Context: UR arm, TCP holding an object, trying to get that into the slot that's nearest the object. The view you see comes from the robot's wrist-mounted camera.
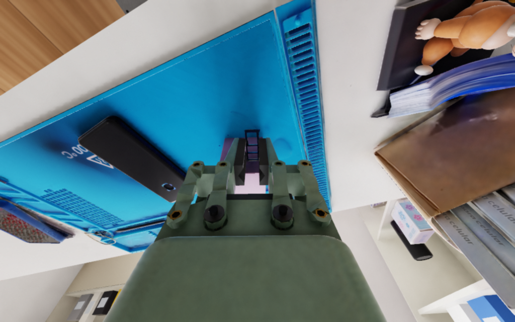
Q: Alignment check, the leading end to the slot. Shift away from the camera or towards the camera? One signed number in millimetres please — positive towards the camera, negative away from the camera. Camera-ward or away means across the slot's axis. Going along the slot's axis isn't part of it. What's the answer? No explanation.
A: -2

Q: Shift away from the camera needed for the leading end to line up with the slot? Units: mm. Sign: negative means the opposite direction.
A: +2

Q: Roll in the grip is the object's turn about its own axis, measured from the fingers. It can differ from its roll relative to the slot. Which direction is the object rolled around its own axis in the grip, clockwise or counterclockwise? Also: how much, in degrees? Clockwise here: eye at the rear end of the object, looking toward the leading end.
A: Hard to tell from this view: somewhere between 4.0 deg clockwise and 25.0 deg counterclockwise. A closer look or another angle would help.

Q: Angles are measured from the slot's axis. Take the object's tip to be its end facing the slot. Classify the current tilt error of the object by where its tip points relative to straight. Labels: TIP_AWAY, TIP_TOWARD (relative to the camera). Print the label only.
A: TIP_TOWARD

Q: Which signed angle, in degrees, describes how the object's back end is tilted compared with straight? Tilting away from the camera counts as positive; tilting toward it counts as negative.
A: +5.3°

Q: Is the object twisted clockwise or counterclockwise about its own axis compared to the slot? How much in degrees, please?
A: Hard to tell from this view: somewhere between 16.0 deg clockwise and 13.0 deg counterclockwise. I'd look again from closer, or from another side.

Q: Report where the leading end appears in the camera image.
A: [253, 160]

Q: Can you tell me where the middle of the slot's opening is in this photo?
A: [253, 159]

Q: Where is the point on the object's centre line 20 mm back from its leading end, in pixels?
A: [252, 144]

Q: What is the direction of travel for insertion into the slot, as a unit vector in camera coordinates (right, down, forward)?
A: [0.03, 0.75, 0.67]

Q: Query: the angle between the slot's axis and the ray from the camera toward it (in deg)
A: 48.7 deg

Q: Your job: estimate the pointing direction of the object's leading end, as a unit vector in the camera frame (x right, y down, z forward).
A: [0.04, 0.80, 0.59]

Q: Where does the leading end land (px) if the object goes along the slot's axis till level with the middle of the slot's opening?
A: [253, 161]
